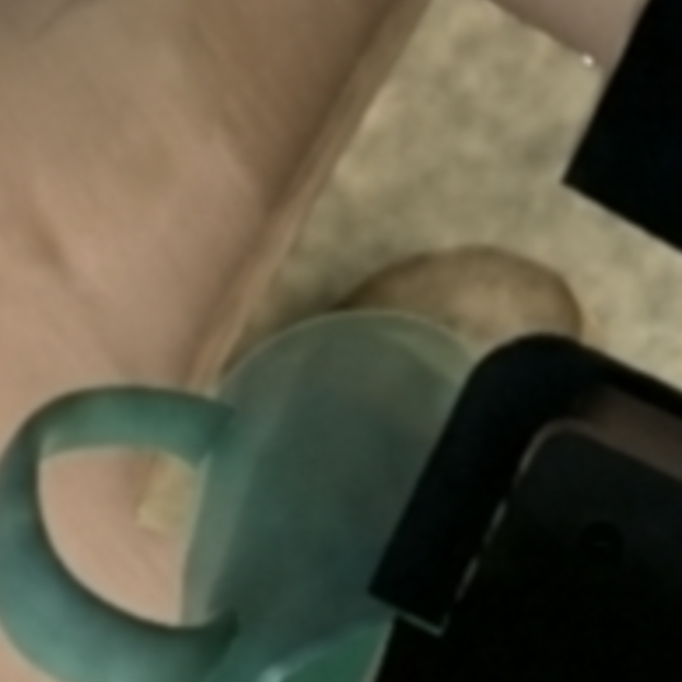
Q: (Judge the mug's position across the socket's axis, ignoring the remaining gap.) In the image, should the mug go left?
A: No
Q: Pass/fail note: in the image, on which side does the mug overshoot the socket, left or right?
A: Left
